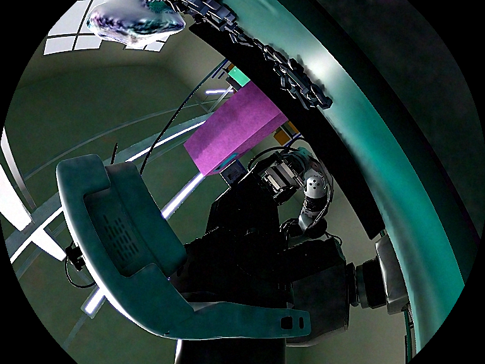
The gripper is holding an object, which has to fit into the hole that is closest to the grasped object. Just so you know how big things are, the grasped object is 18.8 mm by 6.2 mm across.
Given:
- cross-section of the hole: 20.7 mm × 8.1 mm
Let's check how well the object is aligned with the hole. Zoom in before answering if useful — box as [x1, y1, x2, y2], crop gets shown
[180, 110, 280, 210]
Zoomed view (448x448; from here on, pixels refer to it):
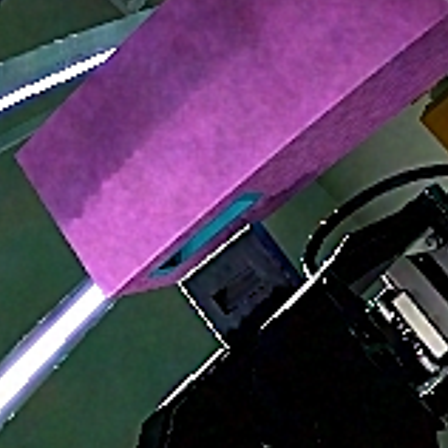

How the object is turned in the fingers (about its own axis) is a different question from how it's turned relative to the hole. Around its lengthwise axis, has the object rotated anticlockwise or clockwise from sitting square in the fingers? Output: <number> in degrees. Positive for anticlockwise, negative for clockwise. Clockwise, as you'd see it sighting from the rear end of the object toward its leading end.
-5

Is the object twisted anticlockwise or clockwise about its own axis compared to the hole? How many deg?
0°

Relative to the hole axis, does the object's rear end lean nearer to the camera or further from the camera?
further

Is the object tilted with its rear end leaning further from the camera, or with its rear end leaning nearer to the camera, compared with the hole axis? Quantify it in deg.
7° further

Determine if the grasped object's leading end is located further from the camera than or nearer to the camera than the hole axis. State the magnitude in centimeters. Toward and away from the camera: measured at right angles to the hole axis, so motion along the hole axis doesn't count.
Unclear from this view: somewhere between 0.30 cm nearer and 0.70 cm further. I'd look again from closer, or from another side.
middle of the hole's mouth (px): (205, 235)
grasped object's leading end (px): (217, 251)
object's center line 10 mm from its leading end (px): (249, 293)
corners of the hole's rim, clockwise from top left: (156, 270), (237, 201), (254, 200), (176, 266)
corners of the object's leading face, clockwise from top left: (176, 283), (249, 223), (259, 219), (189, 276)
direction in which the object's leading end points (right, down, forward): [-0.60, -0.80, -0.04]
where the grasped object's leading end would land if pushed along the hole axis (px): (209, 238)
